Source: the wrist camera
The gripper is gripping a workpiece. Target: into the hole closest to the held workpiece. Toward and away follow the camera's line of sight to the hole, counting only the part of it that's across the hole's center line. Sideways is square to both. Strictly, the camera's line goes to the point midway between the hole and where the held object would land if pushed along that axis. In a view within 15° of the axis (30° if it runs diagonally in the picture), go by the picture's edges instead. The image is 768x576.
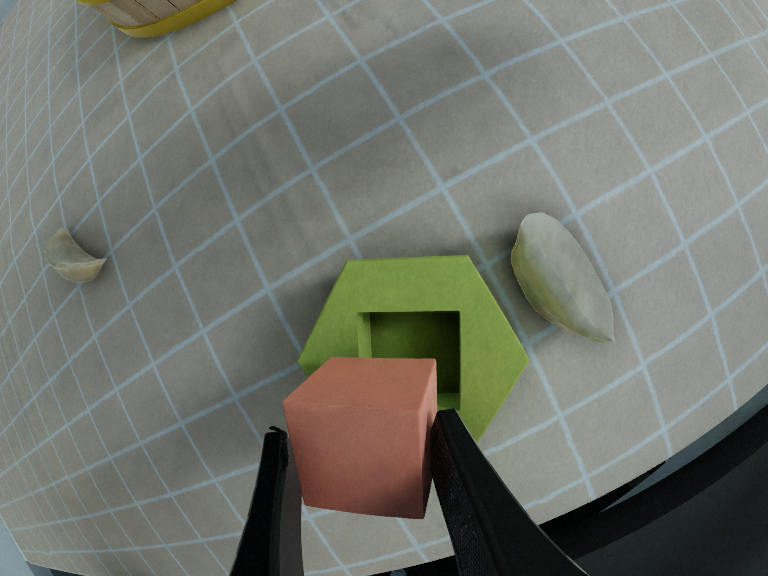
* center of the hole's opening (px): (409, 362)
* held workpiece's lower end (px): (385, 406)
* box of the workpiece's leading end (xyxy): [330, 356, 438, 451]
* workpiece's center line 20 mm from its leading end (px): (369, 437)
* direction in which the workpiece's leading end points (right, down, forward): [0.23, -0.16, 0.96]

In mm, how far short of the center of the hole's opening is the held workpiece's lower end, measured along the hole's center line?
Unclear when looking along the axis: probably 0 to 13 mm. A look from the side would settle it.
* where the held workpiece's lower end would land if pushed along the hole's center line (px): (389, 397)

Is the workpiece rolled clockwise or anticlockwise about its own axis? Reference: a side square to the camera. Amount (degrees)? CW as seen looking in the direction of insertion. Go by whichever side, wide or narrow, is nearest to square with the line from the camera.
28° anticlockwise

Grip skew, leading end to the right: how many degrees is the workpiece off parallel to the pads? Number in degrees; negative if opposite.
22

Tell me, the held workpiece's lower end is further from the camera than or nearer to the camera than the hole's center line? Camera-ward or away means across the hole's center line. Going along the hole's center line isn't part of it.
further

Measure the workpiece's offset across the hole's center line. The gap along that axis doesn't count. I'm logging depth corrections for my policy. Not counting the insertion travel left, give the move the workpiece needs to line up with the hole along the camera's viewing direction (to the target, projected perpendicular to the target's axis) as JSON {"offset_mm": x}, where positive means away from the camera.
{"offset_mm": -14.7}

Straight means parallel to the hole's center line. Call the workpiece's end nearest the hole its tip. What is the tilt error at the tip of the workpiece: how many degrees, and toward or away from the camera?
8° toward the camera
